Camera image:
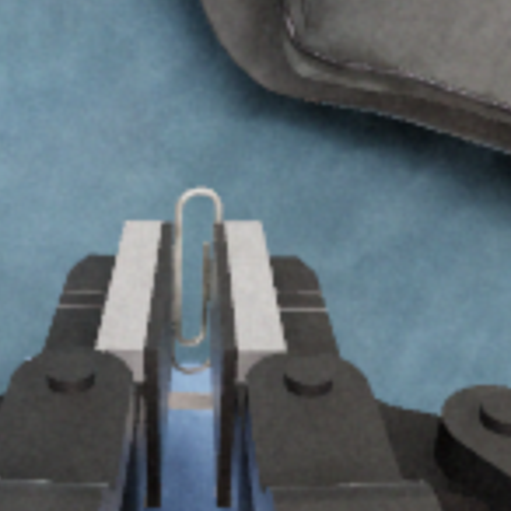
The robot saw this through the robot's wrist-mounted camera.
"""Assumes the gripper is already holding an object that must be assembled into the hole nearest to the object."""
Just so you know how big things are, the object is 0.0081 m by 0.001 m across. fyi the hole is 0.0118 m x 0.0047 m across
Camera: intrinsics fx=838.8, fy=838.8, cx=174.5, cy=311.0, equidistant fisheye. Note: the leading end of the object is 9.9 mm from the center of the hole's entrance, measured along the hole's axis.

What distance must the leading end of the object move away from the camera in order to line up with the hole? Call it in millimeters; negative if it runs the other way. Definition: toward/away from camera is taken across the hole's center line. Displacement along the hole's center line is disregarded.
8
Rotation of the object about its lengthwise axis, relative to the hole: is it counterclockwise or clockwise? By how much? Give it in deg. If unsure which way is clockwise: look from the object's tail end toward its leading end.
Can't tell exactly from this view: probably between 6 degrees counterclockwise and 38 degrees counterclockwise. I'd look again from closer, or from another side.
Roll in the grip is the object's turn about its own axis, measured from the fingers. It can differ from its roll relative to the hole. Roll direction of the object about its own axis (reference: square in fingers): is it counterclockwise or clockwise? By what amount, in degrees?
Hard to tell from this view: probably between 11 degrees clockwise and 21 degrees counterclockwise. I'd look again from closer, or from another side.
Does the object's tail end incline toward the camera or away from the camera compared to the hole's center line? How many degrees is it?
Away, 1 degree
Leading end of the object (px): (192, 373)
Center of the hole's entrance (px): (187, 400)
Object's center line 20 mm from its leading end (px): (195, 253)
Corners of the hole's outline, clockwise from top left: (154, 392), (222, 394), (222, 409), (152, 406)
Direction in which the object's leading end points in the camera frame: [-0.01, 0.90, 0.43]
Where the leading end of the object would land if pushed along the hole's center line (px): (191, 426)
